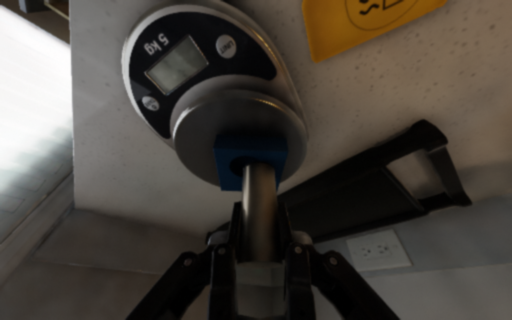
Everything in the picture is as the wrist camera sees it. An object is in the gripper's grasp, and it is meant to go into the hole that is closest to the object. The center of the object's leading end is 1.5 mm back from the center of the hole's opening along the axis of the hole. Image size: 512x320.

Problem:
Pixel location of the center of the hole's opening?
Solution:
(246,167)
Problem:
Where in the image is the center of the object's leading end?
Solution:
(258,171)
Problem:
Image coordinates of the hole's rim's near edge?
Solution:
(246,155)
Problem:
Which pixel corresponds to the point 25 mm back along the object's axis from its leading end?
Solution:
(259,193)
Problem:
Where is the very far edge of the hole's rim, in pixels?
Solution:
(246,177)
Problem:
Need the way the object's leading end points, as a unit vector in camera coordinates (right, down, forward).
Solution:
[0.00, -0.76, 0.65]
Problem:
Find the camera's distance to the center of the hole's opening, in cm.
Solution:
16.4 cm
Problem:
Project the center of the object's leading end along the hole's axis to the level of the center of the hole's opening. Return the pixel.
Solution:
(258,170)
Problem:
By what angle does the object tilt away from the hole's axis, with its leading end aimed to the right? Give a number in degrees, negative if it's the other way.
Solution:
-0.9
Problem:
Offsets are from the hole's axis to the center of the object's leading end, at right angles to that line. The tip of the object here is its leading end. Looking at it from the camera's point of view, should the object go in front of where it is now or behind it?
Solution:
front
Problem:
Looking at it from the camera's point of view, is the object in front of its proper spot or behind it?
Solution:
behind
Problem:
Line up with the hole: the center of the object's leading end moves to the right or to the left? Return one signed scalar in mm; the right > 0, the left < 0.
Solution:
-12.6
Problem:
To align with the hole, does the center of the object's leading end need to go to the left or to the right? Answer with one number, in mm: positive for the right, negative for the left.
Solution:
-12.6
